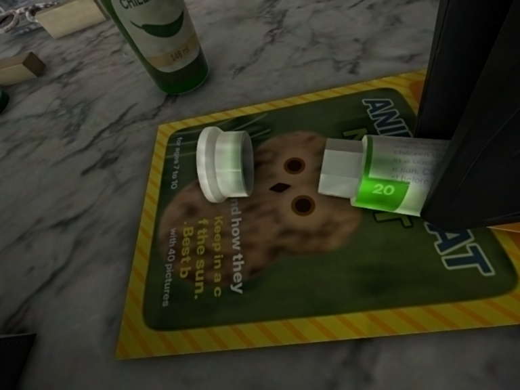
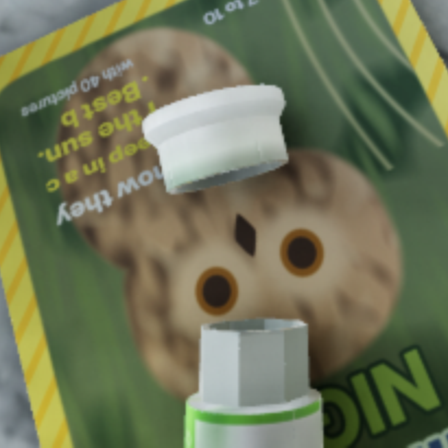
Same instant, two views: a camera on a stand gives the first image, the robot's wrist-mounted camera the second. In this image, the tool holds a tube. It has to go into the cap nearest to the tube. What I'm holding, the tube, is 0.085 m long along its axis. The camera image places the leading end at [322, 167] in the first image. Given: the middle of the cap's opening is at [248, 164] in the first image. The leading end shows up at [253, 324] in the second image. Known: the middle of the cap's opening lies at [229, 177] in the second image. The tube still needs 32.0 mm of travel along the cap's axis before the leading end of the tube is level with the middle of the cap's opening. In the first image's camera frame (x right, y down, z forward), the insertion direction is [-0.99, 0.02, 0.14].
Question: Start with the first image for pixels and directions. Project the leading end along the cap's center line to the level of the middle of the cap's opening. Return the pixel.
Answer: [248, 169]

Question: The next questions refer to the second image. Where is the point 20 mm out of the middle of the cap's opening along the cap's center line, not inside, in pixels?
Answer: [248, 265]

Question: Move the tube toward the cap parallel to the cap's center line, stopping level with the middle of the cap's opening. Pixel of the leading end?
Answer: [221, 179]

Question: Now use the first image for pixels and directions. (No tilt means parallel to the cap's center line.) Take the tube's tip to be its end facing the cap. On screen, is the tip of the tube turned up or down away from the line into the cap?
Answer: up

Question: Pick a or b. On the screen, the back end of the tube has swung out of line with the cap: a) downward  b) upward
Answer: a

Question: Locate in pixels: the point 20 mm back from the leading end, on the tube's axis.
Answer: [373, 173]

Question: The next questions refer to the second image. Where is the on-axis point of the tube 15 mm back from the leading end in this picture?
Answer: [253, 402]

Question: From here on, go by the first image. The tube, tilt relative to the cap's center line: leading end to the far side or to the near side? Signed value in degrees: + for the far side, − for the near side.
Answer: +10

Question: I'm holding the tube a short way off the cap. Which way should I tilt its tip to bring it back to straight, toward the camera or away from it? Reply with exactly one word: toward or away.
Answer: toward

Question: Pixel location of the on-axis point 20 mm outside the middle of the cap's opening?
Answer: [293, 162]
